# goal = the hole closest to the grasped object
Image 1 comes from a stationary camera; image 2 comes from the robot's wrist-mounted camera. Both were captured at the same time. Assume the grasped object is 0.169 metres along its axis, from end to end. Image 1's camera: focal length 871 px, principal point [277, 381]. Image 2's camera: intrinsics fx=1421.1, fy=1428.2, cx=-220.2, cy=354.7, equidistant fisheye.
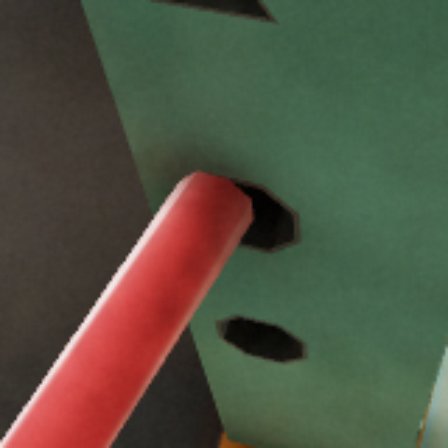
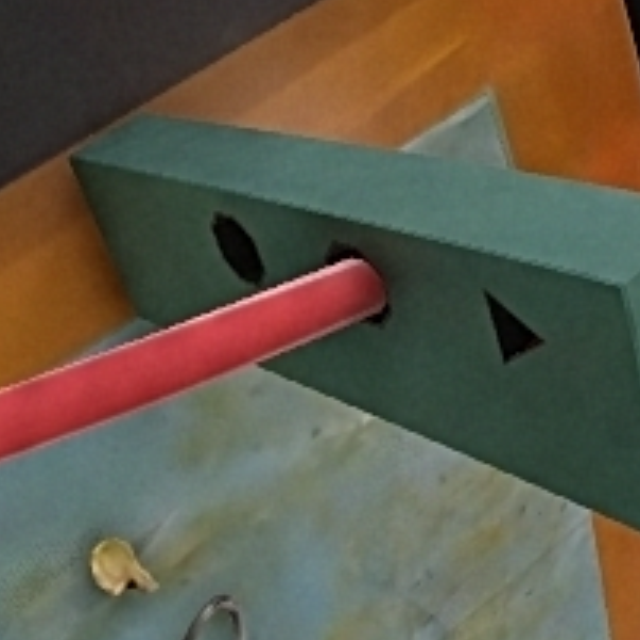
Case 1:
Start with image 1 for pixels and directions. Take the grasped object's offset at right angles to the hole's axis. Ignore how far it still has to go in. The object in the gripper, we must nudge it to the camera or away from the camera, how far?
Away from the camera, 4.1 mm.

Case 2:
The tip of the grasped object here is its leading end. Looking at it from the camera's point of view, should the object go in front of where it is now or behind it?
behind

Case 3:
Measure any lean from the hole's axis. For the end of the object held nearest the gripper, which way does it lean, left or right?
left

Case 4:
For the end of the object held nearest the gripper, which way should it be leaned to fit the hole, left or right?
right

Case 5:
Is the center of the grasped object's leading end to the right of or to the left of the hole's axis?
left
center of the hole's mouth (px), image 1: [240, 215]
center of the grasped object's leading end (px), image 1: [218, 197]
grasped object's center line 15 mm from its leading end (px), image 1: [157, 303]
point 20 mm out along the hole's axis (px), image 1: [188, 364]
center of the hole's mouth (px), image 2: [358, 284]
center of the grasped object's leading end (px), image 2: [368, 283]
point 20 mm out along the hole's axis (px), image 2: [260, 350]
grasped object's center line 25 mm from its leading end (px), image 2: [237, 347]
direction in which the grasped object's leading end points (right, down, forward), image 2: [0.91, -0.38, 0.17]
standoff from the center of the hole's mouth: 1.1 mm
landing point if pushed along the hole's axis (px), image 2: [373, 280]
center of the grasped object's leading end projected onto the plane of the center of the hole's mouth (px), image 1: [221, 189]
